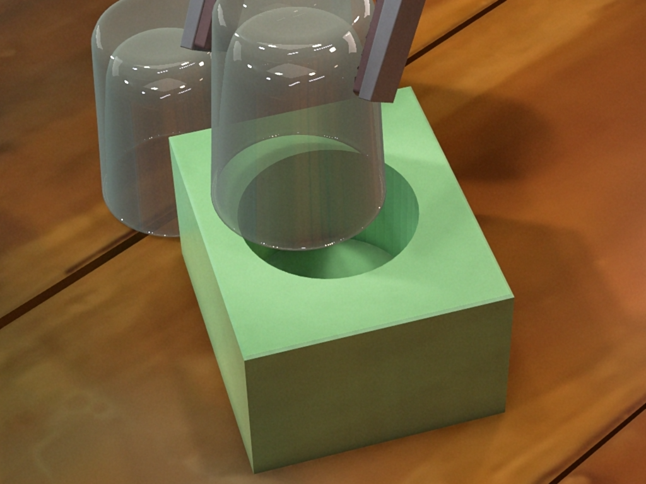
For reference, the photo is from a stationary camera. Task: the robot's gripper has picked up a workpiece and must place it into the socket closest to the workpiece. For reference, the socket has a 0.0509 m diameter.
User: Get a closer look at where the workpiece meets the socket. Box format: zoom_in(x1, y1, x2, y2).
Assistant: zoom_in(90, 0, 490, 400)
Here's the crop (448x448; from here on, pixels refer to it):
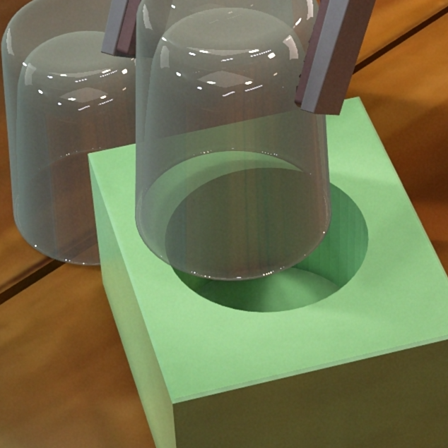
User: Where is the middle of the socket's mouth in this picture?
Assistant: [266, 237]
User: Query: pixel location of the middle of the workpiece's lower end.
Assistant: [233, 213]
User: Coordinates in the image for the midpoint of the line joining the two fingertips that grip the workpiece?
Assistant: [221, 79]
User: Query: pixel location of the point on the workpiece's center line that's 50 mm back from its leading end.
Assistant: [229, 57]
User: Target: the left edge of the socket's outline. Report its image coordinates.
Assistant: [164, 241]
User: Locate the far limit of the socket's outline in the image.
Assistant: [263, 167]
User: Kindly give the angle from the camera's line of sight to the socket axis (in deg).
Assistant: 45°
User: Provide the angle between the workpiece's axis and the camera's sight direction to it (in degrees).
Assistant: 47°
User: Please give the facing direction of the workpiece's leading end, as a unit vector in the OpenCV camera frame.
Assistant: [0.01, 0.71, 0.70]
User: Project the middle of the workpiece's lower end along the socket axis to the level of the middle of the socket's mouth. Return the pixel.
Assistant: [233, 223]
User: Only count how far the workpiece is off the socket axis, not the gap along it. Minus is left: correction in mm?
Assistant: 8.1 mm
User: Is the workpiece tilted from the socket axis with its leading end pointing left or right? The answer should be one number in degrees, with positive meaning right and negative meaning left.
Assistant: -1
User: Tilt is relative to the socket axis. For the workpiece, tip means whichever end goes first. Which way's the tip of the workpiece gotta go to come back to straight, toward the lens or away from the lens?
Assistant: Away
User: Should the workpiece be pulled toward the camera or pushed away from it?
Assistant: pulled
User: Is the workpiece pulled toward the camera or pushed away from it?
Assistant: pushed
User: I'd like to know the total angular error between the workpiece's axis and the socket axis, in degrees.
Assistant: 2°
